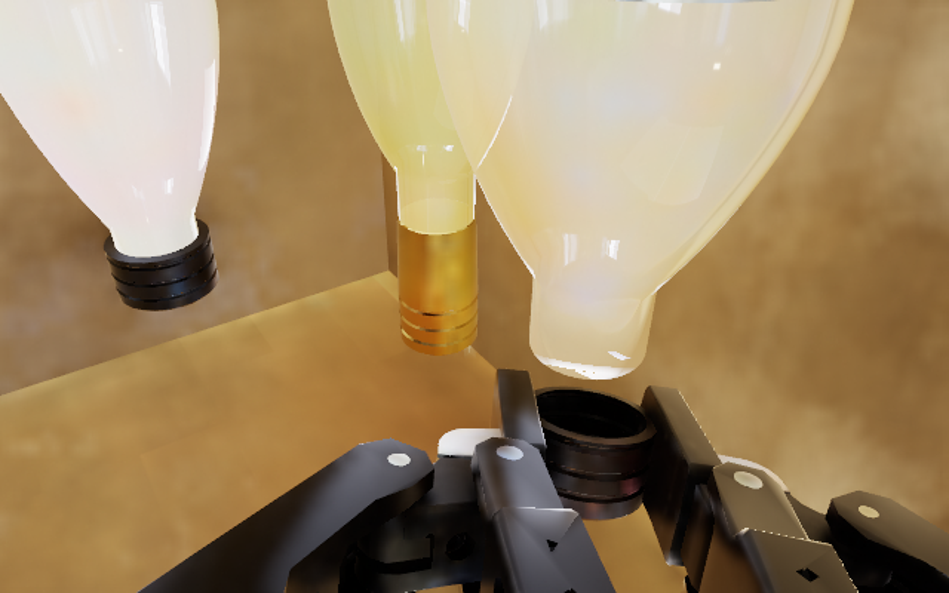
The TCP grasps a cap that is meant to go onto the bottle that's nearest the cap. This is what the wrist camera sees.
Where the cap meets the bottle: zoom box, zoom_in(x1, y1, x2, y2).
zoom_in(500, 290, 760, 550)
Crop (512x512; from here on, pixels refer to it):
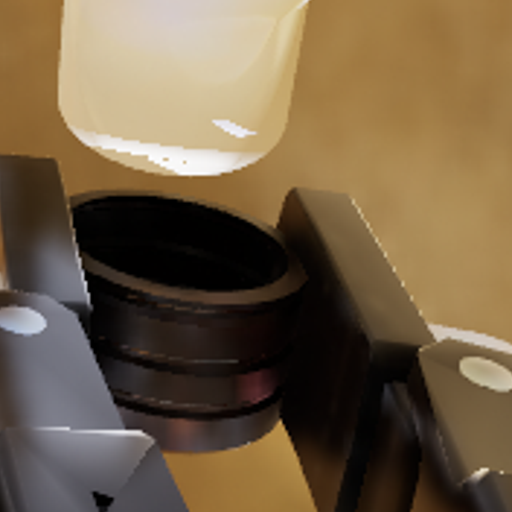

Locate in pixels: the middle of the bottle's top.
(171, 101)

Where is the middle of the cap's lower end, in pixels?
(175, 239)

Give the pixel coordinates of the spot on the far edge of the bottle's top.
(180, 37)

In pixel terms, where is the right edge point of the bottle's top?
(288, 117)

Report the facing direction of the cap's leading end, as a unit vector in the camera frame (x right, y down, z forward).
[0.12, -0.96, -0.26]

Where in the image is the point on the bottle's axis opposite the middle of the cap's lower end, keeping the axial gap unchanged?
(160, 195)

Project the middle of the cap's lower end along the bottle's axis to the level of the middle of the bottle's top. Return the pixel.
(188, 144)

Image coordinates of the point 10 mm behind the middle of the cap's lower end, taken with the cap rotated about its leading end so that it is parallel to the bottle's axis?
(166, 304)

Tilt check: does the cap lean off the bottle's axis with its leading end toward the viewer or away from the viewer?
away

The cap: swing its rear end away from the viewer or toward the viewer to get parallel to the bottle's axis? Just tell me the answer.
away

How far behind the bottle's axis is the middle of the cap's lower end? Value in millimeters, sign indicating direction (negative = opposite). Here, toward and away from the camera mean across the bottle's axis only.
-7.0

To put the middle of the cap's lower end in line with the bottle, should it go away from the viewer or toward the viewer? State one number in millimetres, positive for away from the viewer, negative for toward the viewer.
7.0
